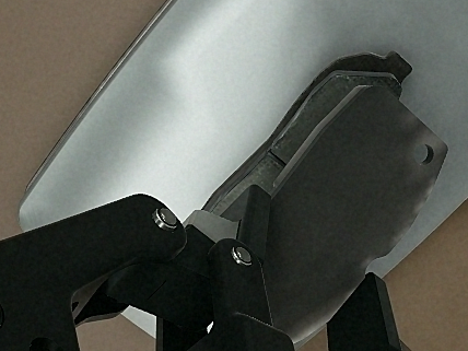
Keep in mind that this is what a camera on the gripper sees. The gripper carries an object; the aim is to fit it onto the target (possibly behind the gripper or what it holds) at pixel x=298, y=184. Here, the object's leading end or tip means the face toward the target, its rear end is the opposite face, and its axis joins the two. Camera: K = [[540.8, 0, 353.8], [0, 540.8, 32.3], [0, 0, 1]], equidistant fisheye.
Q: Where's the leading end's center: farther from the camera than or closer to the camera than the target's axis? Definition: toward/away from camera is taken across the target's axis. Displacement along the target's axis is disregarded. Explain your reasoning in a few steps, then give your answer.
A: Leading end at (297, 204), target at (298, 184)
Gap along the axis ≈ 25.9 mm
Pushed straight on, it lands at (299, 172)
Its miss has a component of 11.9 px closer to the camera
Scale that way ≈ 2.51 px/mm
Offset = 11.9 / 2.51 = 4.7 mm
Final answer: closer

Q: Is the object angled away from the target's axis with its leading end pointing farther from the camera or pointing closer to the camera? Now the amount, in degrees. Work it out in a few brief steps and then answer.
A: Leading end at (297, 204)
10 mm back along its center line: (303, 212)
If it were straight, that would be at (296, 219)
The difference has a component of 7.0 px closer to the camera
At about 2.92 px/mm, that's 7.0 / 2.92 = 2.4 mm
Its rear end leans asin(2.4 / 10) = 14° that way, so its leading end points farther from the camera
Final answer: 14° farther

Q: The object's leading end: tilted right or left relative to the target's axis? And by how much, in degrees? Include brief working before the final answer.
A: Leading end at (297, 204)
10 mm back along its center line: (303, 212)
If it were straight, that would be at (296, 219)
The difference has a component of 6.7 px right
At about 3.37 px/mm, that's 6.7 / 3.37 = 2.0 mm
Its rear end leans asin(2.0 / 10) = 12° that way, so its leading end points left
Final answer: 12° left
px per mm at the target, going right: 2.8
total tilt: 18°
